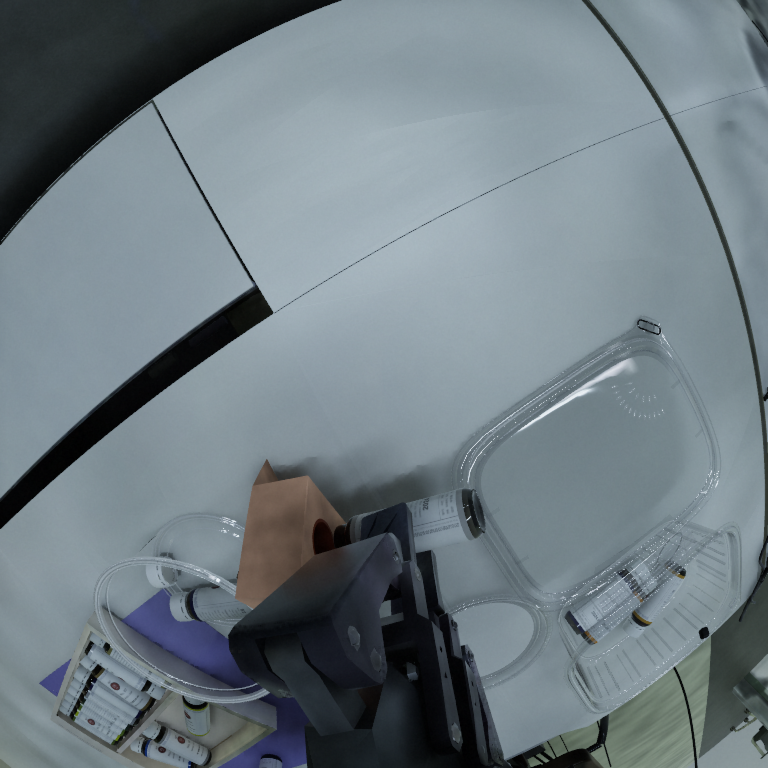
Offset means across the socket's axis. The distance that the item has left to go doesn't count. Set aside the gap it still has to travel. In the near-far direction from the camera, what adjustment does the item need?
Move it nearer the camera.
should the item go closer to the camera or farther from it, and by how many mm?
closer to the camera, 13 mm
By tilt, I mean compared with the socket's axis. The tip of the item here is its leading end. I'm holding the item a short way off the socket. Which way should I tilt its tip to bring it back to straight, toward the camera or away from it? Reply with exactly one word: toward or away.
toward
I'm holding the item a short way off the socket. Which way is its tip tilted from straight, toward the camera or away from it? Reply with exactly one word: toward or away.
away
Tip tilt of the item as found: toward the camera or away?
As found, the tip is tilted 11° away from the camera.
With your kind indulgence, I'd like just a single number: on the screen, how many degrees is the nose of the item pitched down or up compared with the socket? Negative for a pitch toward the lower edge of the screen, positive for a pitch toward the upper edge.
-2°
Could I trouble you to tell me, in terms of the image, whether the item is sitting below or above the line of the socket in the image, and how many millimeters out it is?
Above, 1 mm
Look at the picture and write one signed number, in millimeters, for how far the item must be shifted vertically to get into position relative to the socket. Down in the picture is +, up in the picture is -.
+1 mm
